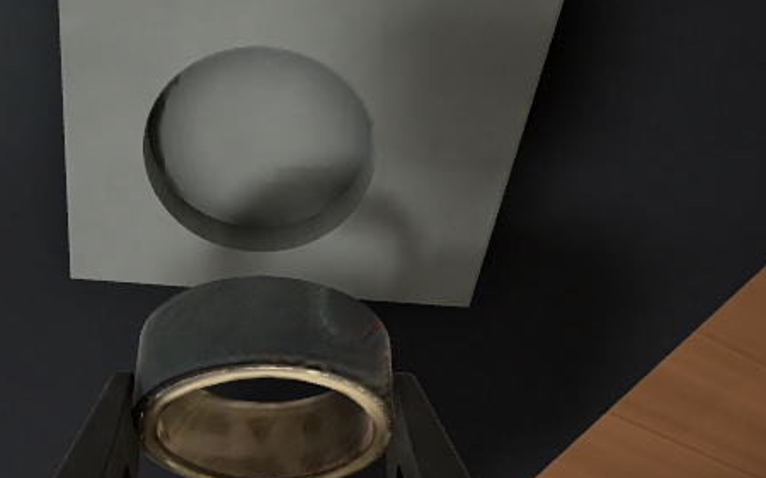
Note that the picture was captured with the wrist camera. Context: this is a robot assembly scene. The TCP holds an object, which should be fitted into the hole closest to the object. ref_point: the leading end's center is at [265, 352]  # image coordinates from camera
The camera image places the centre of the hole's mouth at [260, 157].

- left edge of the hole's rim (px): [143, 159]
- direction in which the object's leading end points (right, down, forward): [-0.01, -0.81, 0.58]
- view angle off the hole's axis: 29°
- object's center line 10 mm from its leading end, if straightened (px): [266, 390]
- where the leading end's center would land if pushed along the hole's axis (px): [262, 229]
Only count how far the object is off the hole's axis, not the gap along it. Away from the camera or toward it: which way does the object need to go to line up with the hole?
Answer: toward
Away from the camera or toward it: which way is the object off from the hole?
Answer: away
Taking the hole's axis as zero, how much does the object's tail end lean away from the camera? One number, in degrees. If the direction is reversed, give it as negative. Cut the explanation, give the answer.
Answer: 15
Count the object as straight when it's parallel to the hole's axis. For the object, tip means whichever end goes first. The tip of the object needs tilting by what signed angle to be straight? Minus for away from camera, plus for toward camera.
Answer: -15°
